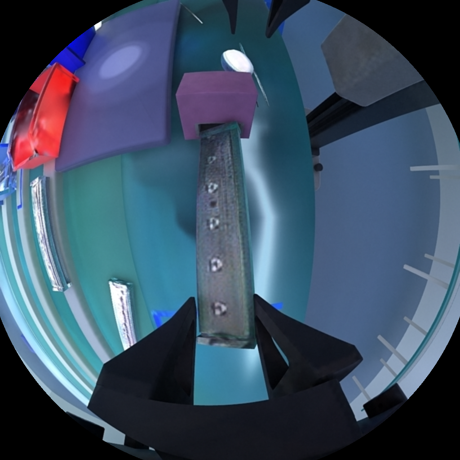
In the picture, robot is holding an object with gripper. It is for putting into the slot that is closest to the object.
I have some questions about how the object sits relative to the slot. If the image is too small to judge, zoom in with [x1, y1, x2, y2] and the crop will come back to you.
[80, 40, 300, 260]
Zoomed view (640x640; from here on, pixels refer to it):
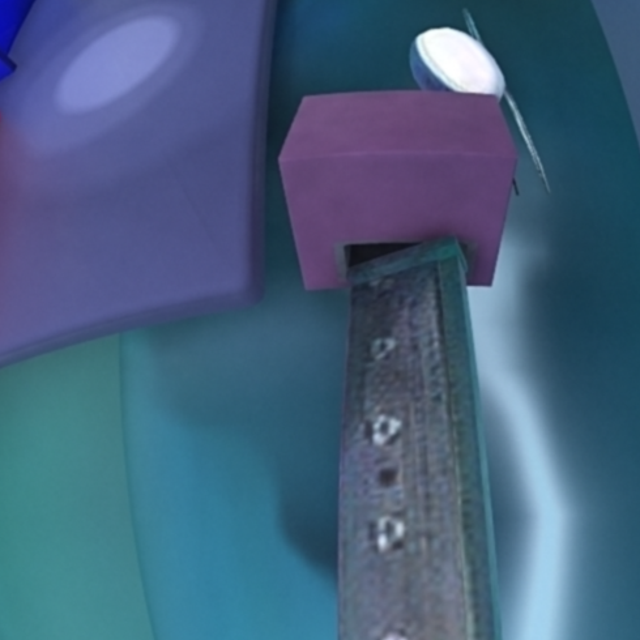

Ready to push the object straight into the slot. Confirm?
Not yet. Roll the object 22° clockwise, as seen from its rear end. Then slide it straight in.

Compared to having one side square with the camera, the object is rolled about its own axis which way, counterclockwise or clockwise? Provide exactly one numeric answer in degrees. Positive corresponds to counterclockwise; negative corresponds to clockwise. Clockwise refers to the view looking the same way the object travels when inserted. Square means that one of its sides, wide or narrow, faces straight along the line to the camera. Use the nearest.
21
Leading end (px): x=405, y=263
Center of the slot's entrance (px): x=405, y=260
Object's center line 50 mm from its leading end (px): x=408, y=371
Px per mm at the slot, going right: 2.9
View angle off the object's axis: 39°
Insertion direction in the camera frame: [-0.04, -0.96, 0.27]
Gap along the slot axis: 2.1 mm
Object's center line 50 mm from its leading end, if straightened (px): x=407, y=373
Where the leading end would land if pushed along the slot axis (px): x=405, y=259
